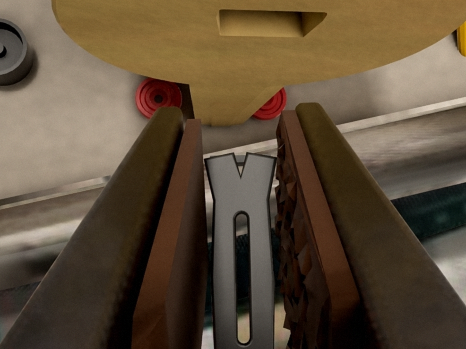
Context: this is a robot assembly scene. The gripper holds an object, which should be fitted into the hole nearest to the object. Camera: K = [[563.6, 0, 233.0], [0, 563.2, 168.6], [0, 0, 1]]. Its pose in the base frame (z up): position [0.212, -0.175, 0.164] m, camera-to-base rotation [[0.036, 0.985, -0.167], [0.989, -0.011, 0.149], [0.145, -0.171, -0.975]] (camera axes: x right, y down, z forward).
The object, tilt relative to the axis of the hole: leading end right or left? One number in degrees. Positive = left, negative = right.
-1

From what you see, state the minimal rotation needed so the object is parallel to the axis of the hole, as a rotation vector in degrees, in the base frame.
[0, 3, 2]

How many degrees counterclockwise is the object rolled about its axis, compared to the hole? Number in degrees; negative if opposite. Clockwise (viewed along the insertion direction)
9

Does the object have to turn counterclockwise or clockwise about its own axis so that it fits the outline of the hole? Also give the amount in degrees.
clockwise, 9°

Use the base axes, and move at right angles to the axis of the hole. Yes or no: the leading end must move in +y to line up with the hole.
yes

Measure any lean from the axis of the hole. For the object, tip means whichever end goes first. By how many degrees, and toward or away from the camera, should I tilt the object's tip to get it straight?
3 degrees, toward the camera.

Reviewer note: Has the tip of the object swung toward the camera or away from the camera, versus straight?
The tip has swung 3° away from the camera.

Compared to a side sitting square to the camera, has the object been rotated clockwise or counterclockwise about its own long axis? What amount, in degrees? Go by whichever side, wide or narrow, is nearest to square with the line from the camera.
0°

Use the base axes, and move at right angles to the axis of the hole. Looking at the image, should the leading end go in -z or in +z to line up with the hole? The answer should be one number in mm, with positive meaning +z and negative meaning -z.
3.3

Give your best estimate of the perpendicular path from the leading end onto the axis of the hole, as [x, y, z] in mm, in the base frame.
[0.0, 5.0, 3.3]

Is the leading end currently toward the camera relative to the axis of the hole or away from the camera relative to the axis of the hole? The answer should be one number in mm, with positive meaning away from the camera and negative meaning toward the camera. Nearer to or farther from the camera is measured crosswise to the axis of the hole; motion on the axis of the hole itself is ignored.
2.3

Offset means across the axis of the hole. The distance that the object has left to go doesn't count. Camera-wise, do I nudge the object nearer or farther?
nearer

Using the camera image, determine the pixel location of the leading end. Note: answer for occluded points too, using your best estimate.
(240,154)

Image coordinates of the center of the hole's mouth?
(267,24)

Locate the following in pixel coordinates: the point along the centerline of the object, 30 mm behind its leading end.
(243,343)

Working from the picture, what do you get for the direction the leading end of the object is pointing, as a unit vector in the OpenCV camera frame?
[-0.02, -0.97, 0.22]

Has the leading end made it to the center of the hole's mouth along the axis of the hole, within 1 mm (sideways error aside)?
no

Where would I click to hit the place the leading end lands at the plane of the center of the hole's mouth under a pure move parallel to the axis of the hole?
(235,31)

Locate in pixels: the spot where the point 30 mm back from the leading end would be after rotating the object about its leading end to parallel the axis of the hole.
(247,342)

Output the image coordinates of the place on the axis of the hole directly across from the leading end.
(274,150)
